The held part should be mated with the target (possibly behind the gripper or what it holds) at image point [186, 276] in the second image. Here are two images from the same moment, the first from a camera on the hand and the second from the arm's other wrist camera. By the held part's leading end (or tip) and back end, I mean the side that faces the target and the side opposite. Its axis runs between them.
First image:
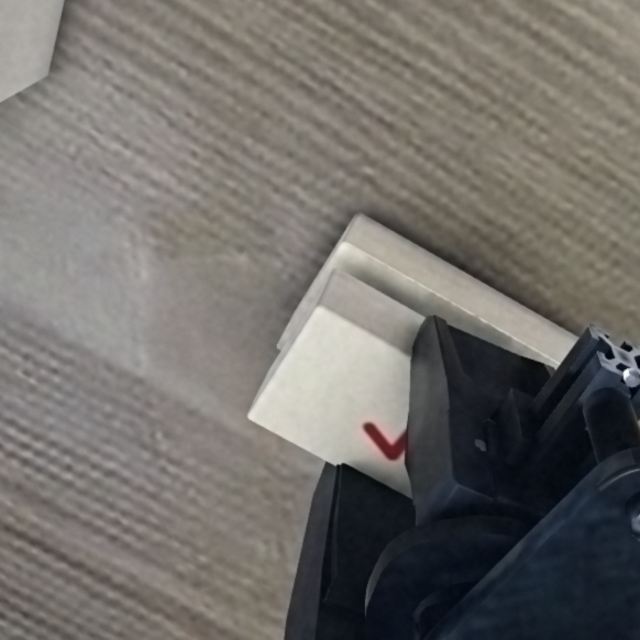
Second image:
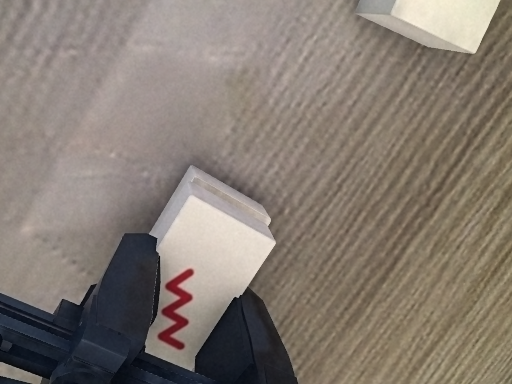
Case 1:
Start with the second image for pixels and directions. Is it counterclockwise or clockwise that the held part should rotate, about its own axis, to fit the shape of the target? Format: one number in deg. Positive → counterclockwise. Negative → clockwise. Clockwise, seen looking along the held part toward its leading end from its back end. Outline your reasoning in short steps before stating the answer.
Across its leading end, its midline runs from x=137, y=260 to x=218, y=299
Matched to the target, that would run from x=137, y=260 to x=218, y=299
So it's rolled about 0°
=> 0
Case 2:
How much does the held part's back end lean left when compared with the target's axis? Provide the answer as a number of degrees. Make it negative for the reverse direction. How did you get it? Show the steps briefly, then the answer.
Leading end at x=178, y=280
10 mm back along its center line: x=180, y=295
If it were straight, that would be at x=180, y=294
The difference has a component of 0.6 px left
At about 3.37 px/mm, that's 0.6 / 3.37 = 0.2 mm
Its back end leans asin(0.2 / 10) = 1° that way, so its leading end points right
=> +1
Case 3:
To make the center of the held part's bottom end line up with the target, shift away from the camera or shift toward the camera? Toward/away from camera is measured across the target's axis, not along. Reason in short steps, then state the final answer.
The second image: leading end at x=178, y=280, target at x=186, y=276
The first image: leading end at x=431, y=393, target at x=437, y=369
Let g be the gap along the axis, d the offset away from the second image's camera, and s the offset to the right in the second image
s ≈ -2.6 mm
In the second image it looks 0.8 mm out along the axis: 0.43 g + 0.9 d + 0.01 s = 0.8
In the first image it looks 4.7 mm out along the axis: 0.56 g - 0.28 d - 0.78 s = 4.7
Solving: g = 4.2 mm, d = -1.1 mm
=> Away
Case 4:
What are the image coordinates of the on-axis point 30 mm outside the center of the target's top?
x=194, y=322
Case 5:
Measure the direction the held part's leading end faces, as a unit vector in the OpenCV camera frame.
[-0.17, -0.30, 0.94]
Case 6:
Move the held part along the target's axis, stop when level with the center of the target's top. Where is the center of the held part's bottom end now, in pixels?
x=177, y=274
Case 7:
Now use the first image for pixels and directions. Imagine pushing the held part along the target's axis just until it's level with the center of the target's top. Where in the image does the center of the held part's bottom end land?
x=433, y=380
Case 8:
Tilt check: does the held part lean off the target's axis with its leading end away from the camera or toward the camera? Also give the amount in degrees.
Toward, 1 degree
